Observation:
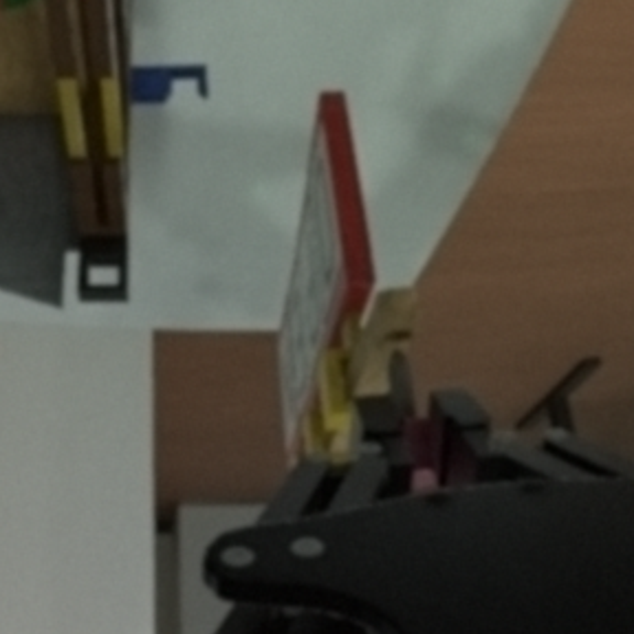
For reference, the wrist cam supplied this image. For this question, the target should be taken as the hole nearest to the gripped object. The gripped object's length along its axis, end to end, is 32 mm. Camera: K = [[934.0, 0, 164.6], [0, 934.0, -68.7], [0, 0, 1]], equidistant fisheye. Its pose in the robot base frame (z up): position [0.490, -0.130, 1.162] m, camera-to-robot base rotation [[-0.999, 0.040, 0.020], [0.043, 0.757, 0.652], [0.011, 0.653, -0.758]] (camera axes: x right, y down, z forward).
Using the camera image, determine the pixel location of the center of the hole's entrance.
(396, 336)

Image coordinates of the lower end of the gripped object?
(396, 350)

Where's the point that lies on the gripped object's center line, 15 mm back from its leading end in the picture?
(404, 410)

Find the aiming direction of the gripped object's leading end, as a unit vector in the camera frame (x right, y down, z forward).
[0.02, -0.65, 0.76]

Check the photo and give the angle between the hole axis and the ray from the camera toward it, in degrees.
67

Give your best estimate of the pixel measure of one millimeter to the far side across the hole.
1.7

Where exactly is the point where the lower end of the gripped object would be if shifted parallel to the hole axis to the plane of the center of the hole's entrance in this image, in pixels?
(395, 340)

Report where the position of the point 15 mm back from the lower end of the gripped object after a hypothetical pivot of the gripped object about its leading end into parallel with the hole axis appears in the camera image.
(405, 410)

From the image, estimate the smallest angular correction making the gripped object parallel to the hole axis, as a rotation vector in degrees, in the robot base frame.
[-1, -2, 0]

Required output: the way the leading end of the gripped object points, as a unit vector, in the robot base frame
[-0.03, 0.01, -1.00]

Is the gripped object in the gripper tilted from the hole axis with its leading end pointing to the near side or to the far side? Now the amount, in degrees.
1° to the far side

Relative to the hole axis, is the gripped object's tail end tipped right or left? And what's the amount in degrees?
1° left

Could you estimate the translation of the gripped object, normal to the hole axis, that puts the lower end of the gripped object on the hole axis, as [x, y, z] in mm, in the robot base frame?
[0.1, -2.3, 0.0]

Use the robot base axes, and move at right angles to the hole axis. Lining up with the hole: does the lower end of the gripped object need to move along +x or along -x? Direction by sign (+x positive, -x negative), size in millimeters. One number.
+0.1

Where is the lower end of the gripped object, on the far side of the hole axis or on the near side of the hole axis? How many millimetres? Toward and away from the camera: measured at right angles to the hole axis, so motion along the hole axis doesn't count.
2.3 mm to the far side

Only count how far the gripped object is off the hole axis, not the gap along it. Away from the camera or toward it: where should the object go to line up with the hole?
Toward it
